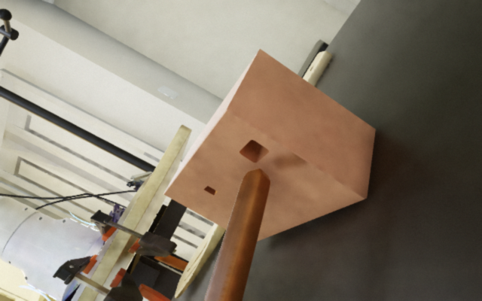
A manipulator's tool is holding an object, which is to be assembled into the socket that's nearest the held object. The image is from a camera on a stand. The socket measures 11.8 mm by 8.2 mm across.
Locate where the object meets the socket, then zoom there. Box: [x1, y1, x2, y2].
[170, 100, 340, 270]
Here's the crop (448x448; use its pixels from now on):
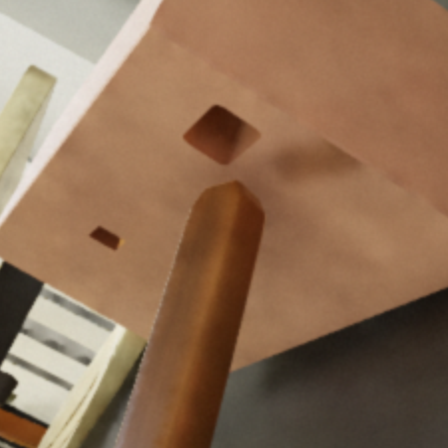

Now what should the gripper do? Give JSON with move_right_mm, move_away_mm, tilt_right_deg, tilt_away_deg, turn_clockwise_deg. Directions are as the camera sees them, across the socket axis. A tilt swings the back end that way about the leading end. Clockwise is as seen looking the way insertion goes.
{"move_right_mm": -4.7, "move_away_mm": -6.6, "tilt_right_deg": -5, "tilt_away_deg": -1, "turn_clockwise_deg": -22}
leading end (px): x=233, y=192
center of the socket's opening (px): x=220, y=136
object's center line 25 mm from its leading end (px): x=189, y=355
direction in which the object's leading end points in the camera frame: [0.26, -0.79, 0.56]
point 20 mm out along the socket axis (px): x=170, y=254
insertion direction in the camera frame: [0.34, -0.74, 0.57]
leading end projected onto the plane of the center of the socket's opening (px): x=241, y=172
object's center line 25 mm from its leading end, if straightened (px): x=172, y=347
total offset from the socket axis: 8.1 mm
